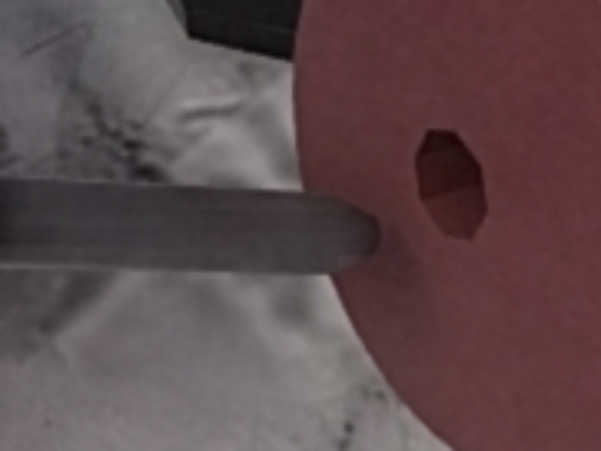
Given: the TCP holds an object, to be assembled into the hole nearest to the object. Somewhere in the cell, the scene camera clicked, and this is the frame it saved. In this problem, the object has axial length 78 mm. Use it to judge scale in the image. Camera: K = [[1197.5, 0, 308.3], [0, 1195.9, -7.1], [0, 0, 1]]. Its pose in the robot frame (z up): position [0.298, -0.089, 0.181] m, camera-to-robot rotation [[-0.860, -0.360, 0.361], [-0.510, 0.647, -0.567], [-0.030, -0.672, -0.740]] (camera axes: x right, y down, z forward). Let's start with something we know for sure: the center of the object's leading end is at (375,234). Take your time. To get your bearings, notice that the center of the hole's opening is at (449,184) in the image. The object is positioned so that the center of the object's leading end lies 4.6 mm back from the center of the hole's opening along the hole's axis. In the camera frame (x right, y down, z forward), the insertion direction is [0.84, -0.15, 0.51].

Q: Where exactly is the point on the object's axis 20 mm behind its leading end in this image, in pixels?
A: (159,226)

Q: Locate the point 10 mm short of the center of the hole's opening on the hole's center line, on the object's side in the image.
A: (355,211)

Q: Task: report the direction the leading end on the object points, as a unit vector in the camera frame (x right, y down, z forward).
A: [0.93, 0.11, 0.35]

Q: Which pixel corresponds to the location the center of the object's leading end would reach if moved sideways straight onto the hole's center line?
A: (407,196)

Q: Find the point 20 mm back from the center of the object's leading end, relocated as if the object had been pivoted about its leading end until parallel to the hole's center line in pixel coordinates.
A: (175,296)

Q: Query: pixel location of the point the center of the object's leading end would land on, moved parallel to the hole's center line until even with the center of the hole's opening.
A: (416,222)

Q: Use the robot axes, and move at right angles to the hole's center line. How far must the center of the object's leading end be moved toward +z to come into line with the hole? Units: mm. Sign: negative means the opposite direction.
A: 6.7

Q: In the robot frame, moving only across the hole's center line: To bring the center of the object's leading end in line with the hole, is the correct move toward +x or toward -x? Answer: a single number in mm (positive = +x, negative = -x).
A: -2.4

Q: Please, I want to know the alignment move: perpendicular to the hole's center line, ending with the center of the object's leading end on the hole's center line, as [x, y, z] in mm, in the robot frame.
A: [-2.4, -1.1, 6.7]

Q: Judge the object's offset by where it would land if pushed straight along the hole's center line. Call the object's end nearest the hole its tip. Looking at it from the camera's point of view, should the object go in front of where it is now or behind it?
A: front

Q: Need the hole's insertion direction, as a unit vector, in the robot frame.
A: [-0.49, -0.82, -0.31]

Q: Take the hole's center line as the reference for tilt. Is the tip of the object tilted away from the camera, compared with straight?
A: No

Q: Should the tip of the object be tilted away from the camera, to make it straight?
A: Yes
